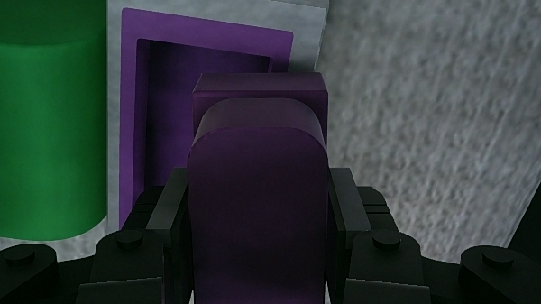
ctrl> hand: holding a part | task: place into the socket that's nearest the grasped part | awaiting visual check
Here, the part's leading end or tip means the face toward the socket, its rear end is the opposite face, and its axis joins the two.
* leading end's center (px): (262, 186)
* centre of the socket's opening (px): (195, 155)
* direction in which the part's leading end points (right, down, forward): [0.02, -0.34, 0.94]
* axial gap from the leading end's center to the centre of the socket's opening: 8 mm
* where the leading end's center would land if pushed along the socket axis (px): (263, 167)
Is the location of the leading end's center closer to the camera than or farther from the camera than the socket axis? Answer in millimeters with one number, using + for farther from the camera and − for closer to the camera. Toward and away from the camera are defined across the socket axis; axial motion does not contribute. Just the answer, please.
1
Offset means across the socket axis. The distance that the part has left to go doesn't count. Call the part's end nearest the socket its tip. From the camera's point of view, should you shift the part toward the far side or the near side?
The near side
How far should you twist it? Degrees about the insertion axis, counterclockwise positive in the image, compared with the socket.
-9.0
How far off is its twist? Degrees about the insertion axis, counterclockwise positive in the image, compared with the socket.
+9.0
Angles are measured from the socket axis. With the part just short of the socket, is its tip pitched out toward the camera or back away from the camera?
Back away from the camera
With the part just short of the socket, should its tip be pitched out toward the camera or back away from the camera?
Out toward the camera
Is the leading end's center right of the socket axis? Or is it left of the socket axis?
right
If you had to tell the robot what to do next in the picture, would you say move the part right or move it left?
I'd say move it left.
